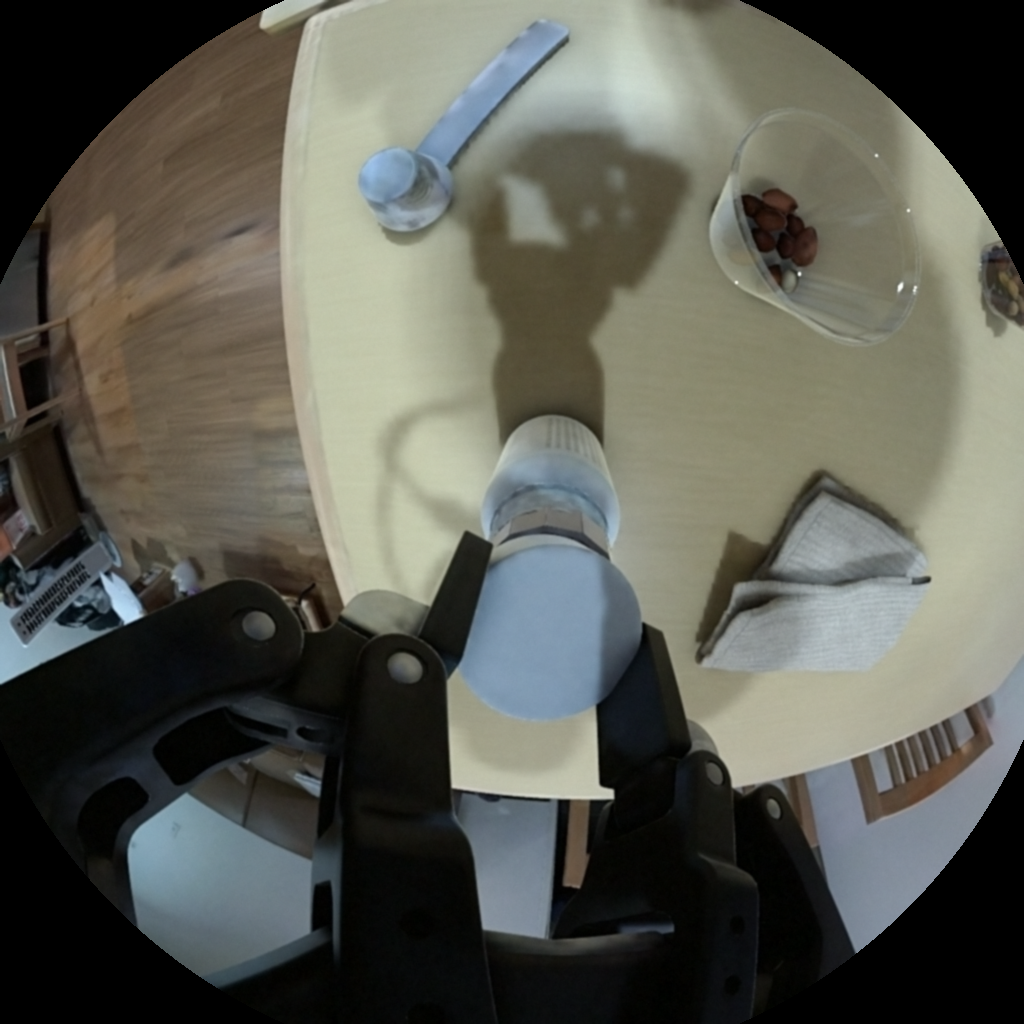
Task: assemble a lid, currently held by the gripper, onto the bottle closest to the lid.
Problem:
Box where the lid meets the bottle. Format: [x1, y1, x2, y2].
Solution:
[400, 470, 670, 740]
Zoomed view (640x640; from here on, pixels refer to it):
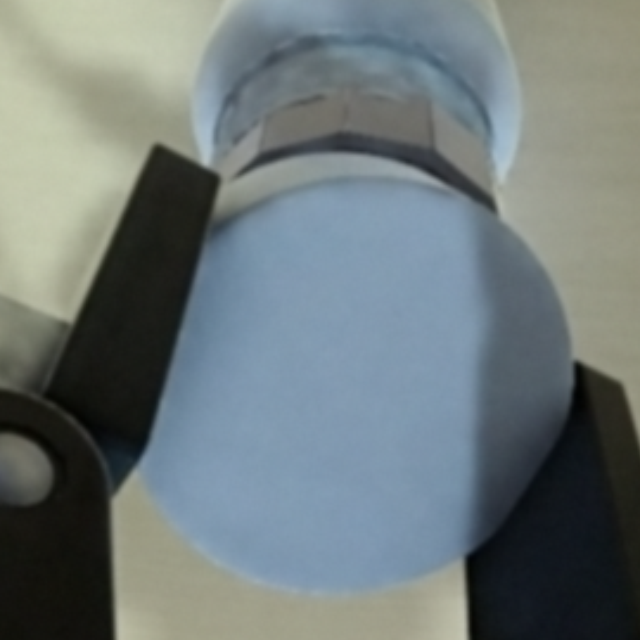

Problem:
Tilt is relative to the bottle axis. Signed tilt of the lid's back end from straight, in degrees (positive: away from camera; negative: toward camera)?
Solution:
-25°

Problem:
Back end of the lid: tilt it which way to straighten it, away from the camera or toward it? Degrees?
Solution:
Away from the camera, 25°

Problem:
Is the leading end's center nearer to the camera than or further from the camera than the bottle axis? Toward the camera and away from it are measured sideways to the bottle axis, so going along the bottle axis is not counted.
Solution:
further

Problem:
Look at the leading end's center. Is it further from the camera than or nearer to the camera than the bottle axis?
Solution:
further

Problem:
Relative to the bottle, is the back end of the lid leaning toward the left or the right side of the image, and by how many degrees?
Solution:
Toward the right side, 11 degrees

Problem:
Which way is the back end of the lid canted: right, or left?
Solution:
It's canted right.

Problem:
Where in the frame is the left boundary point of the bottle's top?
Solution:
(193, 260)

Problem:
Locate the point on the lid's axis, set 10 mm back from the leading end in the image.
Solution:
(347, 380)

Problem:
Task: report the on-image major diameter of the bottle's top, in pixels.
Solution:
319

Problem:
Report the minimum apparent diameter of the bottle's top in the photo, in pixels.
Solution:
248

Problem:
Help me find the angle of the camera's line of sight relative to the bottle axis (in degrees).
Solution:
39

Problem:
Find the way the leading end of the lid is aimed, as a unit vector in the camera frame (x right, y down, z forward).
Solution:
[-0.09, -0.06, 0.99]

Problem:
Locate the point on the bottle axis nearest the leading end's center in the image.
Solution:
(349, 334)

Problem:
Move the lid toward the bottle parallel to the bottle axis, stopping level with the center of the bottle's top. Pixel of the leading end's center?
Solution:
(336, 285)
